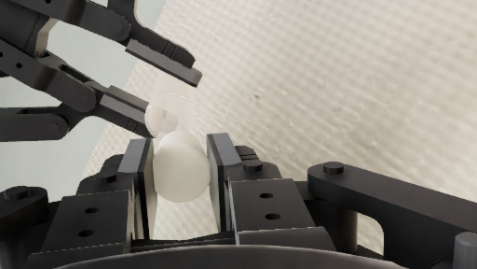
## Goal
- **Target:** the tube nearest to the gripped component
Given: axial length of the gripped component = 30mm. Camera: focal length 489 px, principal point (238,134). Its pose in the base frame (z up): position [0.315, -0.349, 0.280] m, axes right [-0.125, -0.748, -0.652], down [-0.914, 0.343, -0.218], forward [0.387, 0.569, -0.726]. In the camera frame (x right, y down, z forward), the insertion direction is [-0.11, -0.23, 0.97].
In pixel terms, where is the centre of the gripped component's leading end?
(179,151)
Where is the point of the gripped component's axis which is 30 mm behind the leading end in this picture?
(180,174)
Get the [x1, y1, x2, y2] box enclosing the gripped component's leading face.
[157, 129, 201, 172]
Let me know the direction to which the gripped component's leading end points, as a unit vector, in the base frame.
[0.58, 0.57, -0.58]
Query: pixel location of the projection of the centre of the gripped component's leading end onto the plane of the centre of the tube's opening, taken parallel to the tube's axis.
(180,143)
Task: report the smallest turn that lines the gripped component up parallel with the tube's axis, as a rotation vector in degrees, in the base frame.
[-1, -1, -1]
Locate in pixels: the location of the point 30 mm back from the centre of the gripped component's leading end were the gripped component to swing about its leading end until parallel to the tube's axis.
(179,176)
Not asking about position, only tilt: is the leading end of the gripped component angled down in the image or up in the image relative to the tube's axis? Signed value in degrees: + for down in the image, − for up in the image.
1
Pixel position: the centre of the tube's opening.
(171,118)
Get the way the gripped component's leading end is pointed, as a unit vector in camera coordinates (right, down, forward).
[-0.12, -0.21, 0.97]
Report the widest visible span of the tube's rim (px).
46 px
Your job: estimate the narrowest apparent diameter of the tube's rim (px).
44 px
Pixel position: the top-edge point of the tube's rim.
(170,95)
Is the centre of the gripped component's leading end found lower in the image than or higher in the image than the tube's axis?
lower
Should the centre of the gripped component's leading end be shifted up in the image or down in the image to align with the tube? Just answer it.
up
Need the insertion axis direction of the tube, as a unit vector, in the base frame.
[0.60, 0.56, -0.58]
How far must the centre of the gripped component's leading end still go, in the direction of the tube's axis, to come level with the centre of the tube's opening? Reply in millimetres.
Unclear when looking along the axis: roughly 0 to 16 mm. A side view would settle it.
